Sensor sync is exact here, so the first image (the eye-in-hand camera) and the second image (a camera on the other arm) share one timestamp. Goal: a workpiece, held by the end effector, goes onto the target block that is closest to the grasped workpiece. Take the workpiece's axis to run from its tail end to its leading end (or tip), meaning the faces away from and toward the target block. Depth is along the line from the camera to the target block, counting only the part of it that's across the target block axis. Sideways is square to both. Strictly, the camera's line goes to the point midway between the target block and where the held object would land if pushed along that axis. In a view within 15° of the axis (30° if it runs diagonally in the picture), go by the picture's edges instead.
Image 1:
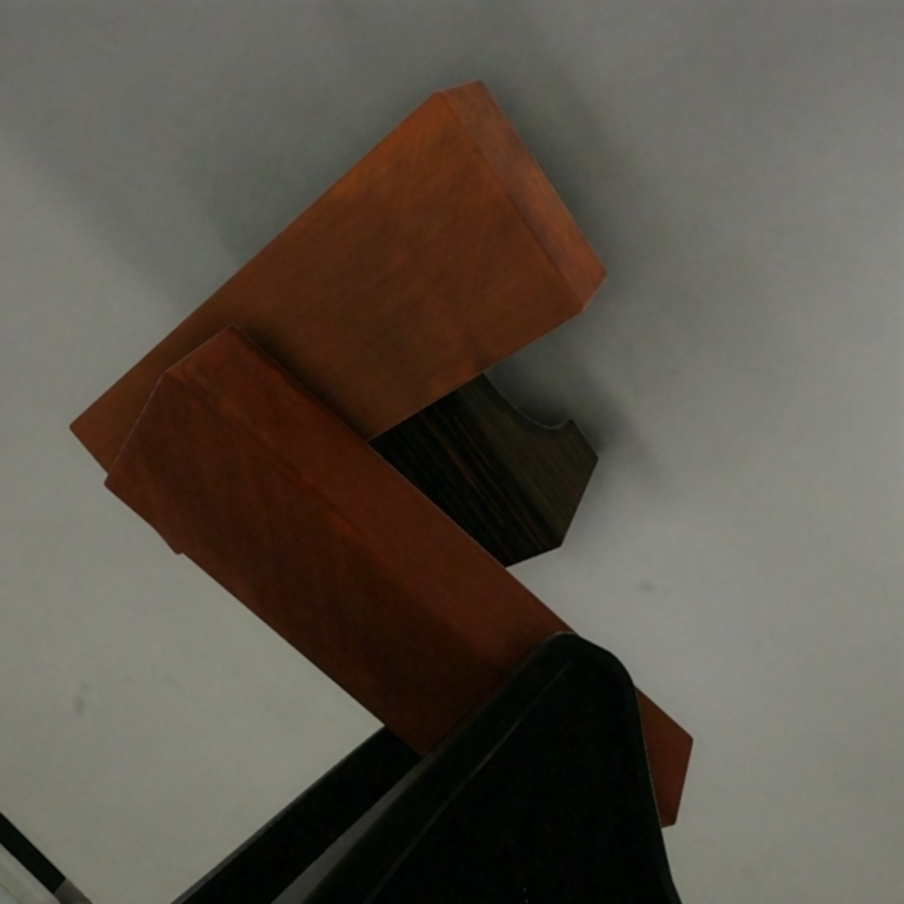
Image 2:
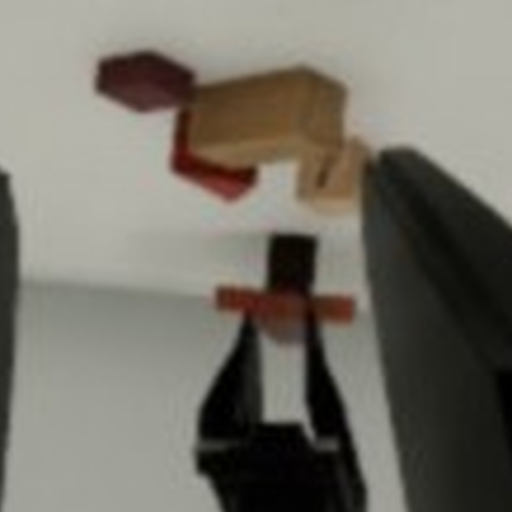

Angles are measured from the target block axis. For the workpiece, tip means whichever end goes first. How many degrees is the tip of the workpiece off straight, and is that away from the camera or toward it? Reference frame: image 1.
5.7°, toward the camera
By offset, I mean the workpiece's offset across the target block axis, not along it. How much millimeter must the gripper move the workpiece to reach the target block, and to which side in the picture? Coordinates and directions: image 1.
4.9 mm to the left
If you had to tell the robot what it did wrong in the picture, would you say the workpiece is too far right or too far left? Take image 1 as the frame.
I'd say it's too far right.
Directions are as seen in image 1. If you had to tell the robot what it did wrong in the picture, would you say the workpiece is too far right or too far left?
I'd say it's too far right.
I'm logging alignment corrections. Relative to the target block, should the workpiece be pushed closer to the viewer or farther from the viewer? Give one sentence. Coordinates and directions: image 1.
It should be pushed closer to the viewer.
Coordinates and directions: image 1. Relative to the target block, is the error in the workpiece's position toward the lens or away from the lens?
Away from the lens
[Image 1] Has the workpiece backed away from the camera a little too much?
Yes
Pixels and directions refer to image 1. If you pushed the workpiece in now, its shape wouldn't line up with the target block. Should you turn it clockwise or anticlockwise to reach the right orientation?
Turn it clockwise.
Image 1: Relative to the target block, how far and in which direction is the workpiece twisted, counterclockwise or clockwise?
It's twisted 13.1° counterclockwise.
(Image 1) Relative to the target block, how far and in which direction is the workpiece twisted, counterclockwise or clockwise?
It's twisted 13.1° counterclockwise.
